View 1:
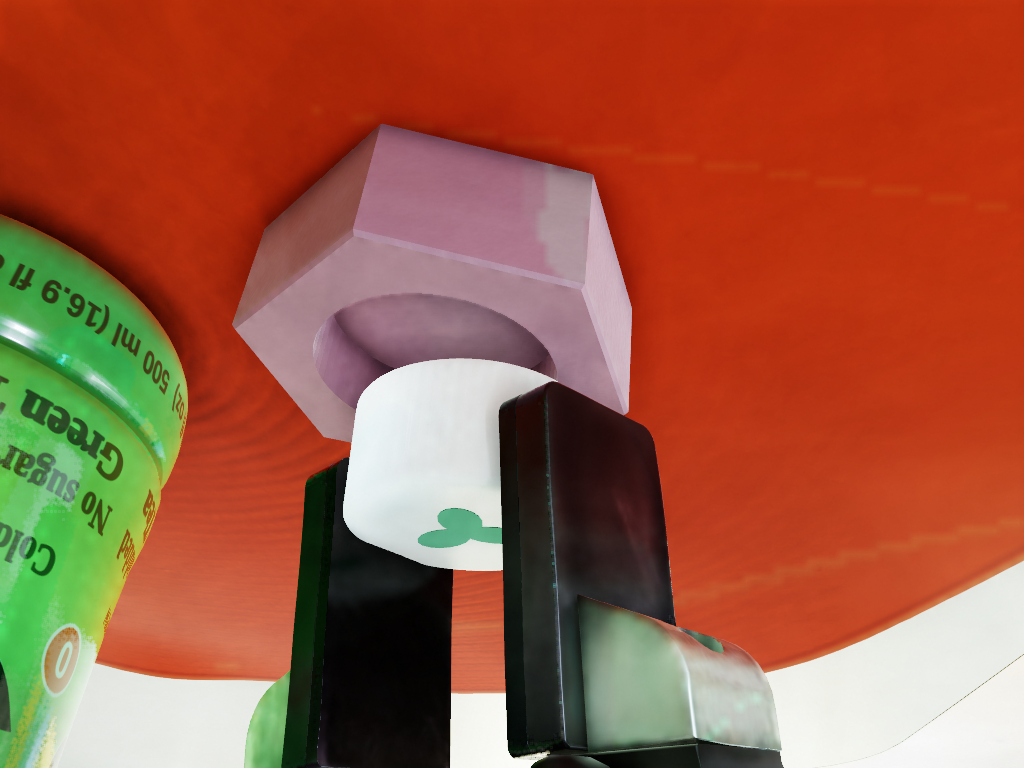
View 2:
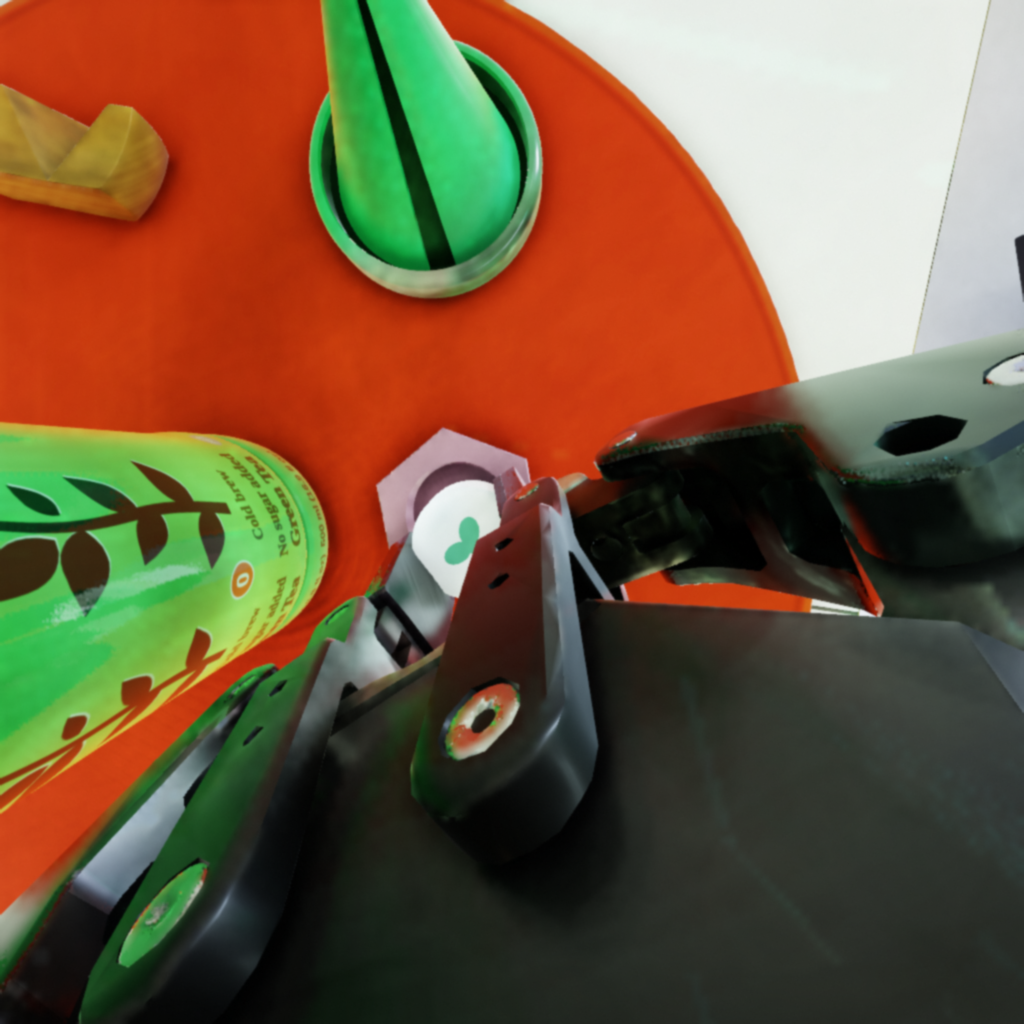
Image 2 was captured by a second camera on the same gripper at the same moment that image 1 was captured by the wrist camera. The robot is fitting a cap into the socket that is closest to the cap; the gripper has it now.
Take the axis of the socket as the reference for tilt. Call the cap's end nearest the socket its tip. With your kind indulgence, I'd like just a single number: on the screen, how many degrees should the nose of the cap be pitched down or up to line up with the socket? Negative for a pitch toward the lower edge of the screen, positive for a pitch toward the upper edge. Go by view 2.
-4.7°
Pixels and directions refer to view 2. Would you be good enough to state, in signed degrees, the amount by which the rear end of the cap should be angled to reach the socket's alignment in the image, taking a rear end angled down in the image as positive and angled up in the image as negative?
-4.7°
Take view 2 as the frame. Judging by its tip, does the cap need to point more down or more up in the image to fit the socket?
down
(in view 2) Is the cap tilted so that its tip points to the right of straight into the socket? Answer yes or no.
no
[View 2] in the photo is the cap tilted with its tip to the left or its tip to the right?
left
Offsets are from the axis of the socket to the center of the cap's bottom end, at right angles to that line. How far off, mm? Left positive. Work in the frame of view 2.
-5 mm
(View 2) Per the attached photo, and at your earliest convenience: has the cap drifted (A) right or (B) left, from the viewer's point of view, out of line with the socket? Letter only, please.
A
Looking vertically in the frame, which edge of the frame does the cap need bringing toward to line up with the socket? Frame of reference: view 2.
The top edge
